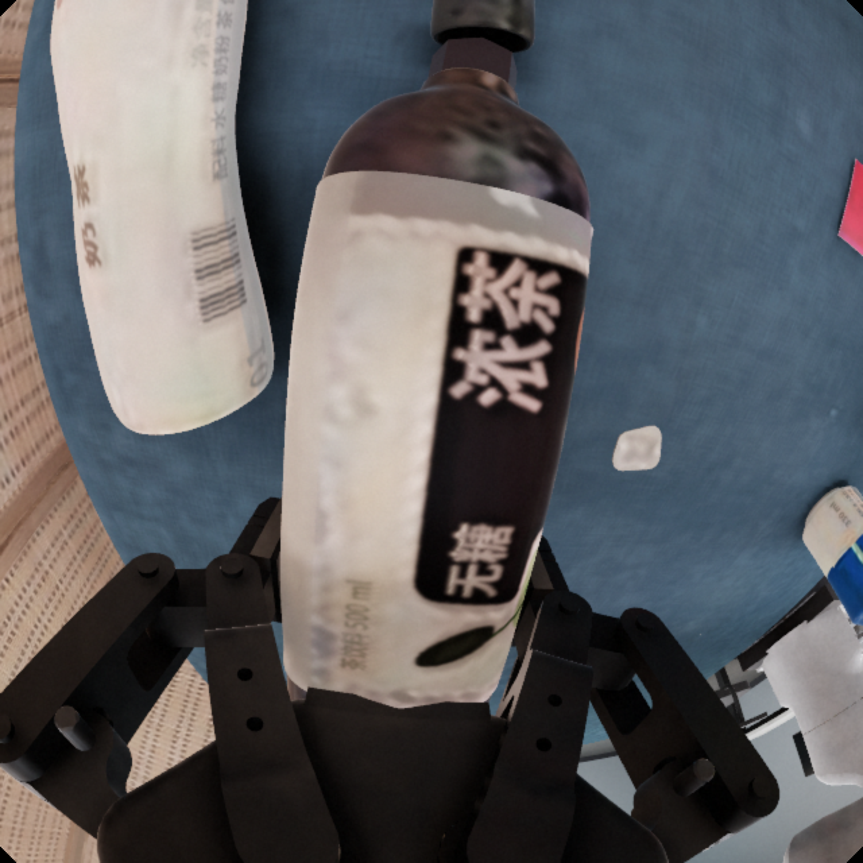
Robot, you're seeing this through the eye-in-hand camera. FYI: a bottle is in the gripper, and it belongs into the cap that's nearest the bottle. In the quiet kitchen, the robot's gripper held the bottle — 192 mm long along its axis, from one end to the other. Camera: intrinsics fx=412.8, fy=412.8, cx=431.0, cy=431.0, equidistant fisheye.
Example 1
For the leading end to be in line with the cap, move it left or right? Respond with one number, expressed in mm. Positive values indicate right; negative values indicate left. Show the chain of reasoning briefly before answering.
Leading end at [475, 62], cap at [482, 40]
Gap along the axis ≈ 7.3 mm
Pushed straight in, it lands at [476, 40]
Its miss has a component of 5.6 px left
Scale that way ≈ 3.71 px/mm
Offset = 5.6 / 3.71 = 1.5 mm
Answer: 1.5
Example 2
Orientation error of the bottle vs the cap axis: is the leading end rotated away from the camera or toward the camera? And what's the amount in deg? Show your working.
If it were straight, the bottle would be seen about 73° from end-on
It's seen about 50° from end-on
Its tail end leans 73 - 50 = 23° toward the camera, so its leading end points away from the camera
Answer: away, 23°
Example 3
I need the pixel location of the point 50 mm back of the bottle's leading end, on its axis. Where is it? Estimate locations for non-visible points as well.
[451, 217]
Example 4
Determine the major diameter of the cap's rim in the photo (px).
90 px
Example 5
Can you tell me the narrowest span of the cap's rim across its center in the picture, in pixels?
26 px
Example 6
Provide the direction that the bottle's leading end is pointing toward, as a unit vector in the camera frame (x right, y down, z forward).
[0.14, -0.97, -0.20]
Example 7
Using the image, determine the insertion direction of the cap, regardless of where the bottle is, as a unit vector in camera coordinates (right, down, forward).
[0.05, -0.82, -0.57]
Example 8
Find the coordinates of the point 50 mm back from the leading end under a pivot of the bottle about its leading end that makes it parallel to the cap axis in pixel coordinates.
[464, 227]
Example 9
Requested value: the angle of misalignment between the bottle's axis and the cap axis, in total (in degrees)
24°
